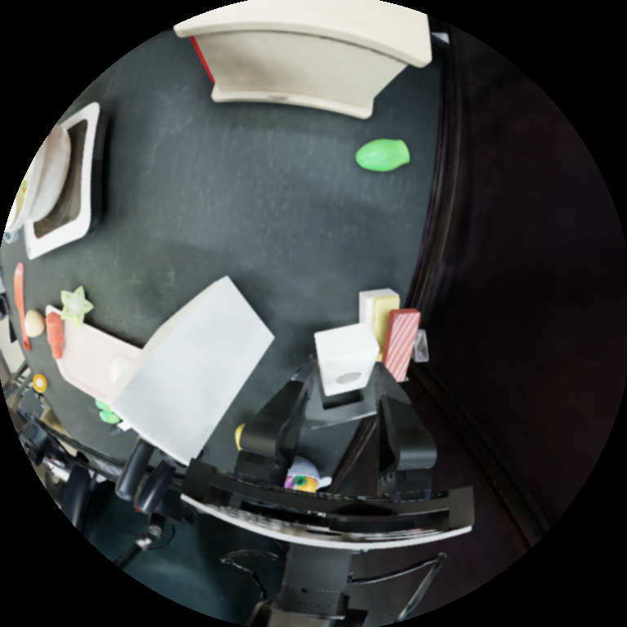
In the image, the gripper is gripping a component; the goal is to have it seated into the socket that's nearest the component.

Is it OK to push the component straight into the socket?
No. Tilt the component's back end 3° right and 5° toward the bottom of the picture, pivoting on its leading end. Move the component 1.4 mm left and 9.9 mm toward the bottom of the picture. Then guide it straight in.
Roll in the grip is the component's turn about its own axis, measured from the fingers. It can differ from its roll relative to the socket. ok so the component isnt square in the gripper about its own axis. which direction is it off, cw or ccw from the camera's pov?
ccw
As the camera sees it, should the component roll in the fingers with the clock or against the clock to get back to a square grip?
with the clock
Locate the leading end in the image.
(343, 380)
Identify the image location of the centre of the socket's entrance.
(341, 393)
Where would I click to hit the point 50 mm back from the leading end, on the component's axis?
(345, 355)
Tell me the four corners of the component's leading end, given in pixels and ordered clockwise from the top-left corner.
(320, 374), (359, 365), (366, 387), (325, 396)
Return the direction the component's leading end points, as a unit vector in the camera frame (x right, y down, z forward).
[0.08, 0.61, 0.79]
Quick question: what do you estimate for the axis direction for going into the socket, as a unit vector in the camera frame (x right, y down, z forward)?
[0.03, 0.55, 0.84]
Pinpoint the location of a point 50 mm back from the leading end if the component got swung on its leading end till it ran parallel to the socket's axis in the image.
(350, 361)
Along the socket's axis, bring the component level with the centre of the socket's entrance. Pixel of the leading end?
(342, 382)
